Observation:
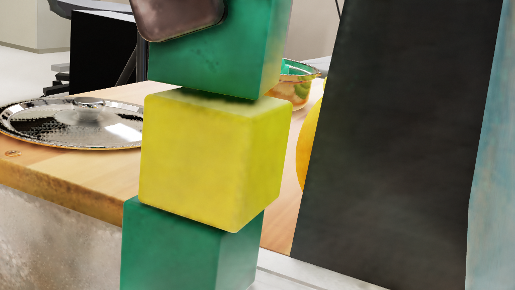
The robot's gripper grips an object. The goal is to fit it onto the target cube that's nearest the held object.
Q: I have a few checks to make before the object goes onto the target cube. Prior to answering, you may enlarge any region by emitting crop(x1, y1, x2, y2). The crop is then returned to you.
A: crop(100, 0, 350, 250)
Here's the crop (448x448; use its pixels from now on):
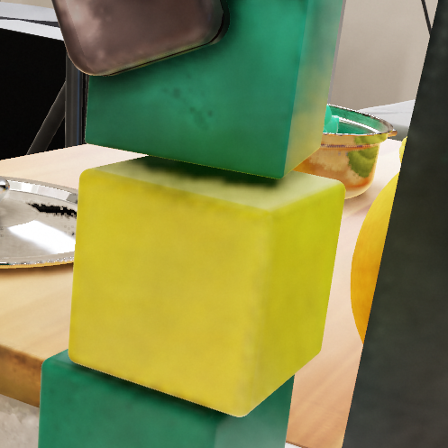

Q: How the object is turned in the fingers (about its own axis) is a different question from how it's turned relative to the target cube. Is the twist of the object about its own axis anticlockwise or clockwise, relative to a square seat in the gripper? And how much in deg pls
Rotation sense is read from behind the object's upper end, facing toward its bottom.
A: Anticlockwise, 7°

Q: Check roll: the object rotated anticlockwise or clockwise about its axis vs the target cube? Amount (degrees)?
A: Anticlockwise, 11°

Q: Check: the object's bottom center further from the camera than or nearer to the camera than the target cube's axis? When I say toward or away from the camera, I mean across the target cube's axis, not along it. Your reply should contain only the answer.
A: Further

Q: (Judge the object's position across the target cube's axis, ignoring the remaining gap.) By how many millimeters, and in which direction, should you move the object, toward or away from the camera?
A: 10 mm toward the camera

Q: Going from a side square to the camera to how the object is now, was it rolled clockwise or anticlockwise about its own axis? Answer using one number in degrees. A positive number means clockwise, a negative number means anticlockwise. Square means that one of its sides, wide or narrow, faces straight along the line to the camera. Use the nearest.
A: +16
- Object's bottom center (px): (211, 146)
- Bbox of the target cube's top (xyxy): [76, 142, 350, 214]
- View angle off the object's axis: 79°
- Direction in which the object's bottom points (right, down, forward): [-0.14, 0.95, 0.30]
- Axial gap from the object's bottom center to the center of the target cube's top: 2 mm
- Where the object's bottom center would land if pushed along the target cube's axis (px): (209, 158)
